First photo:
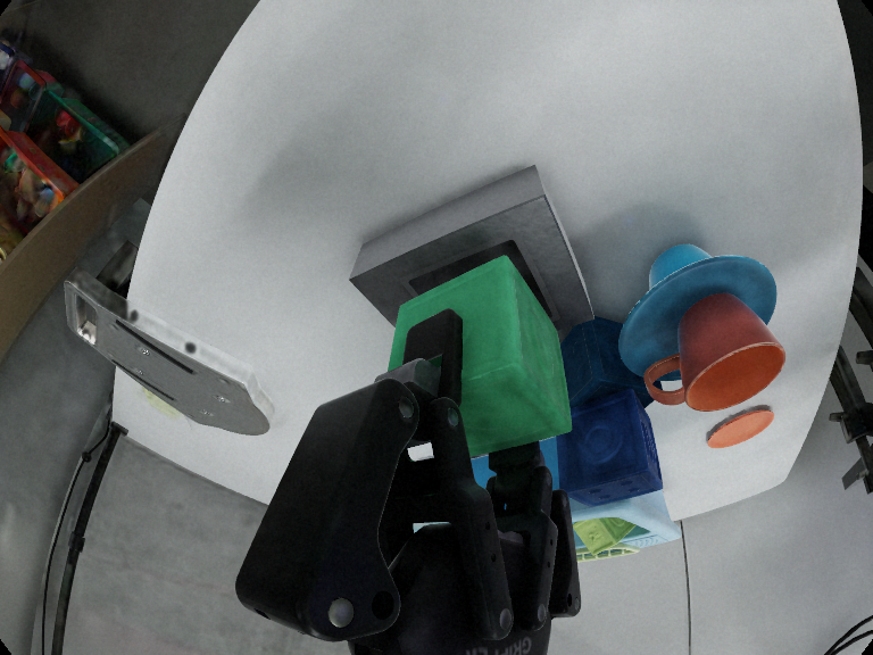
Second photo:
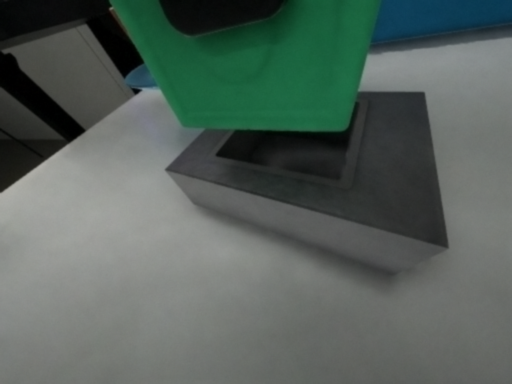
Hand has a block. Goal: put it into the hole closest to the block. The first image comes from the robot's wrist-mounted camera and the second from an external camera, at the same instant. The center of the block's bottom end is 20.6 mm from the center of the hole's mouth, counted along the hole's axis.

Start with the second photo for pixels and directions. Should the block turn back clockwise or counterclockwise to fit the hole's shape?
clockwise

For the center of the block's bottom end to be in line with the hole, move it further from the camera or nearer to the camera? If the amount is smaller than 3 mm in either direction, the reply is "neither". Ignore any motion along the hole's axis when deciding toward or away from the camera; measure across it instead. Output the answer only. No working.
further

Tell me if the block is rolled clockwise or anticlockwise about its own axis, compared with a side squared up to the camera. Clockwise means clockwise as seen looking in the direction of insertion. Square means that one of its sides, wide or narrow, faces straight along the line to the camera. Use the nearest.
clockwise

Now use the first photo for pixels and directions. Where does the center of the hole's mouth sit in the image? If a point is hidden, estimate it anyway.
(483, 299)

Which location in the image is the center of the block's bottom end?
(481, 317)

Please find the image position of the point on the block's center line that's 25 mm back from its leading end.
(482, 361)

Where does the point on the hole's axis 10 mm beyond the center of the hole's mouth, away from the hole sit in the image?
(483, 314)

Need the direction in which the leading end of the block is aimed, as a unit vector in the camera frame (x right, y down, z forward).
[0.06, -0.74, 0.66]

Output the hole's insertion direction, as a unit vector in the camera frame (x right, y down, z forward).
[0.09, -0.75, 0.66]

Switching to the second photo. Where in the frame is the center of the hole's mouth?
(289, 127)

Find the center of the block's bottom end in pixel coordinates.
(274, 91)

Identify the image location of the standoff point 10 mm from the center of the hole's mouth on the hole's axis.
(289, 108)

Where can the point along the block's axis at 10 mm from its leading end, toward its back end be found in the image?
(270, 60)

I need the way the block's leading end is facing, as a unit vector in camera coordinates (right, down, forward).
[0.20, 0.62, 0.76]

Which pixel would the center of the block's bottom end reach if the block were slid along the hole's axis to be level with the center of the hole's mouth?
(278, 137)

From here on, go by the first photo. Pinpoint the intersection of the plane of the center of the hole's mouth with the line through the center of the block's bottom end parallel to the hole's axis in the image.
(481, 286)

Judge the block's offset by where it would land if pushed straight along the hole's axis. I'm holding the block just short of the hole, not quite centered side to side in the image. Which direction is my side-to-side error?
Leftward.

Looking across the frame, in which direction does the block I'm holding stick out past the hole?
To the left.
